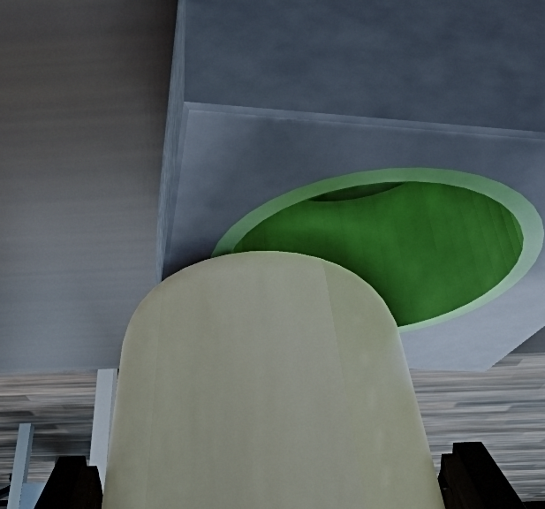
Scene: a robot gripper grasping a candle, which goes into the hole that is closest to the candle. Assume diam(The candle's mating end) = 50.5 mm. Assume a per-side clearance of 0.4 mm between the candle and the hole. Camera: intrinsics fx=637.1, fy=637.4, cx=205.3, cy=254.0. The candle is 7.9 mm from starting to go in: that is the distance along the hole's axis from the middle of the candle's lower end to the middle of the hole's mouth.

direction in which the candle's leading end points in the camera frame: [0.01, -0.70, 0.72]
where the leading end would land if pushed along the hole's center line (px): (256, 303)
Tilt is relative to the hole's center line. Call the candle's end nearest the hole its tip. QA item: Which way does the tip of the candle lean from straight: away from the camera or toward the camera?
The tip leans 13° away from the camera.
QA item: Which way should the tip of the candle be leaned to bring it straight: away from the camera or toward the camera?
The tip should be leaned 13° toward the camera.
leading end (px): (258, 340)
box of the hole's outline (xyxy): [225, 181, 522, 332]
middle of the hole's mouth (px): (368, 271)
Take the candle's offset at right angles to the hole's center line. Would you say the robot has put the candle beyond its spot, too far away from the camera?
Yes
